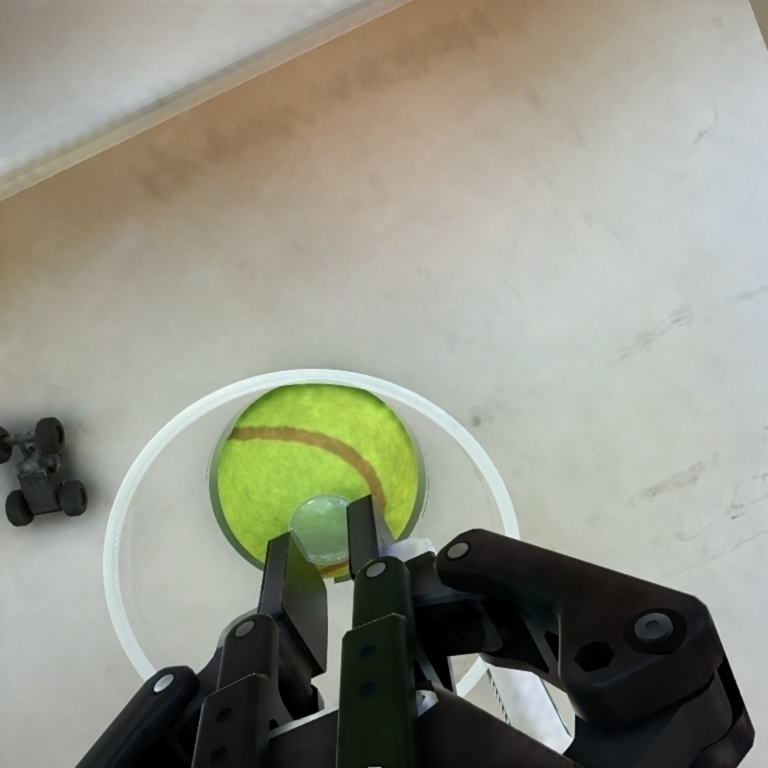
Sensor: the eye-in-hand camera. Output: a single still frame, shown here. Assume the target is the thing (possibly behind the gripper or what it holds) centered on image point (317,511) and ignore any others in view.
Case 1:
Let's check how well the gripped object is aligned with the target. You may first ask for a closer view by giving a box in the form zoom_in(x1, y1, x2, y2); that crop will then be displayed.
zoom_in(260, 480, 380, 600)
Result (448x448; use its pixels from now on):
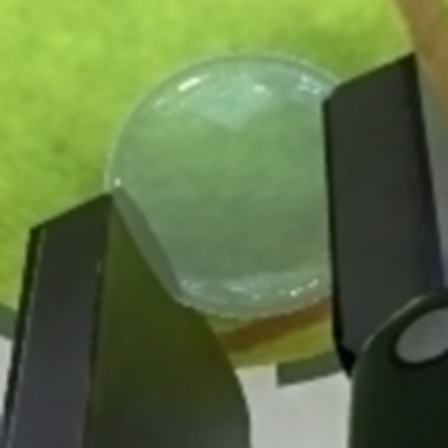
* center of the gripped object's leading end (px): x=249, y=166
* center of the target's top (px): x=215, y=118
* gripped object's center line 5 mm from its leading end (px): x=249, y=199
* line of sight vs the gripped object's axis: 27°
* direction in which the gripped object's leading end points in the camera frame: [-0.07, -0.28, 0.96]
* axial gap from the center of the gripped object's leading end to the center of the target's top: 5.7 mm
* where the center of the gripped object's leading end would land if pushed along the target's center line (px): x=249, y=139
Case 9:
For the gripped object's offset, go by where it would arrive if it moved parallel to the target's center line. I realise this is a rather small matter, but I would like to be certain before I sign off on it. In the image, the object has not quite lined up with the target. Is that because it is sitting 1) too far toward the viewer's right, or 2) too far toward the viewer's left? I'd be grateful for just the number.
1
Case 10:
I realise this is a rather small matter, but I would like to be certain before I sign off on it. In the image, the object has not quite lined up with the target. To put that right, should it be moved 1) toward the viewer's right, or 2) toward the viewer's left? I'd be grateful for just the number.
2
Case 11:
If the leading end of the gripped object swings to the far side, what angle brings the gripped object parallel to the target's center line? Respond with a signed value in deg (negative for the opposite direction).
6
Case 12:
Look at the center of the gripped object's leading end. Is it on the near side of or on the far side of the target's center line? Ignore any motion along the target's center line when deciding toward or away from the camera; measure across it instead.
far side
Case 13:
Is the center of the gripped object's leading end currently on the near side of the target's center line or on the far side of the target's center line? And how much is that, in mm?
far side, 1.7 mm
